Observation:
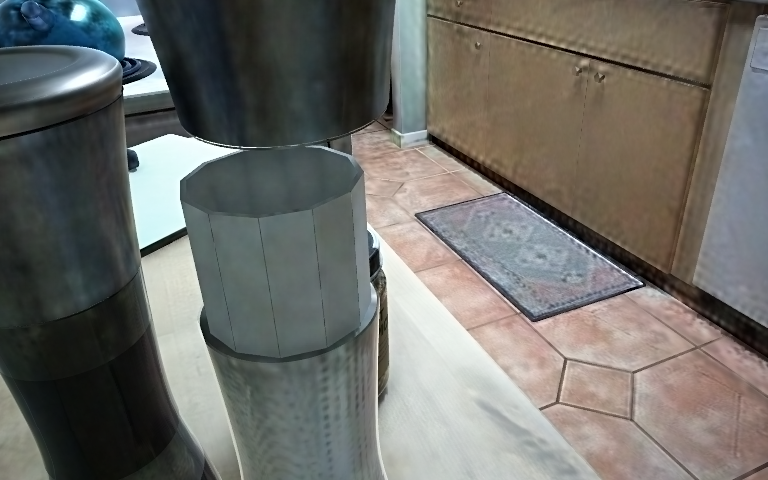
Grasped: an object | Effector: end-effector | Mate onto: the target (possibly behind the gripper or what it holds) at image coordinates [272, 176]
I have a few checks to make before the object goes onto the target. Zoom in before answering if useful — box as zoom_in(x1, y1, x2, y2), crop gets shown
zoom_in(80, 0, 500, 420)
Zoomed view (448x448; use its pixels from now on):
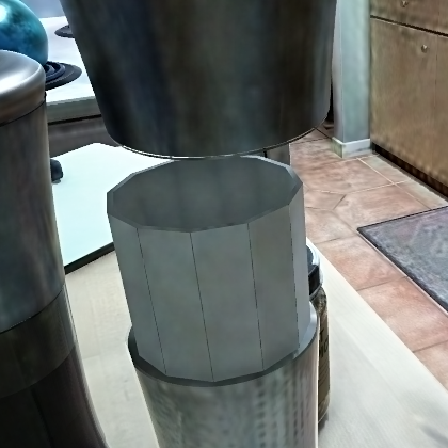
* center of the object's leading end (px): (220, 113)
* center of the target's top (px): (204, 187)
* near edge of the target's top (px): (208, 230)
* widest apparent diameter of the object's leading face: 223 px
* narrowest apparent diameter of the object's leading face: 81 px
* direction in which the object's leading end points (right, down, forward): [0.04, 0.83, 0.56]
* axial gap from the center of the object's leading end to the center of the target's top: 0.0141 m
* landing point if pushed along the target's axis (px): (227, 173)

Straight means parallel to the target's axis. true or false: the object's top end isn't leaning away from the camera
true

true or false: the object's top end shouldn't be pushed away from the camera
false

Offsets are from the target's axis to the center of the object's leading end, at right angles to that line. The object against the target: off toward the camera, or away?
away

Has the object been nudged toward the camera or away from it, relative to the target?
Away from it

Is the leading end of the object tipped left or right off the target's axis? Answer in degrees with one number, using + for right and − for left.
1
